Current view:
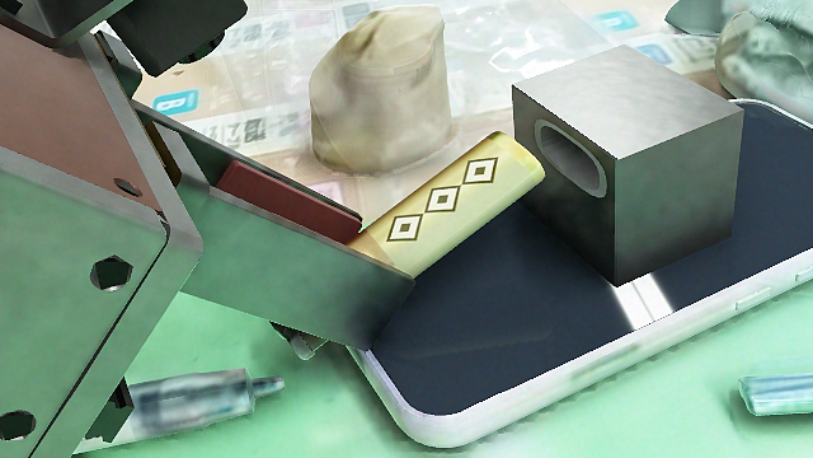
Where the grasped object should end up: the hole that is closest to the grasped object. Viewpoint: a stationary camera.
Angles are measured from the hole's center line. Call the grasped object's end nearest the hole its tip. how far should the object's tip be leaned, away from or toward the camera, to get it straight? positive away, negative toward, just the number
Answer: +11.6°
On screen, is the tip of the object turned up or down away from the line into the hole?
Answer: up
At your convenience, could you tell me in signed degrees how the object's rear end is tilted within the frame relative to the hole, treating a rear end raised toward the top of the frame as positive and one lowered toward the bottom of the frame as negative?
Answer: -15.8°
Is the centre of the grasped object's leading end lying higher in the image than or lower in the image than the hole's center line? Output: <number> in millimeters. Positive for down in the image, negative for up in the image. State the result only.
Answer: -6
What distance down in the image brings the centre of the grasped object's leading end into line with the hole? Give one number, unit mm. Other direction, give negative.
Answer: 6
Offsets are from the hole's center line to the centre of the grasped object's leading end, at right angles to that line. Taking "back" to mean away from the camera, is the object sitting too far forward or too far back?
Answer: too far back
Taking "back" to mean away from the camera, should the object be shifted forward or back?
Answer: forward
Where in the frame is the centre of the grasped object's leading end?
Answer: (522, 151)
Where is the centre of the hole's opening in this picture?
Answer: (568, 157)
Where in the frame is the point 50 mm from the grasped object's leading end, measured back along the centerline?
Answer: (374, 263)
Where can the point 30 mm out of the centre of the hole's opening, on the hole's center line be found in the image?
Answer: (468, 196)
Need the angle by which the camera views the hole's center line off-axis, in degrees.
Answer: 62.5 deg
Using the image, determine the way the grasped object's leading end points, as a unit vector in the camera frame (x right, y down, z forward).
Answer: [0.80, -0.60, 0.08]
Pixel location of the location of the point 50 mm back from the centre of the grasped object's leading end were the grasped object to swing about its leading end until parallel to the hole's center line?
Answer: (353, 215)
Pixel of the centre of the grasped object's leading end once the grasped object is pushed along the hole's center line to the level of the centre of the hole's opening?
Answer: (543, 143)
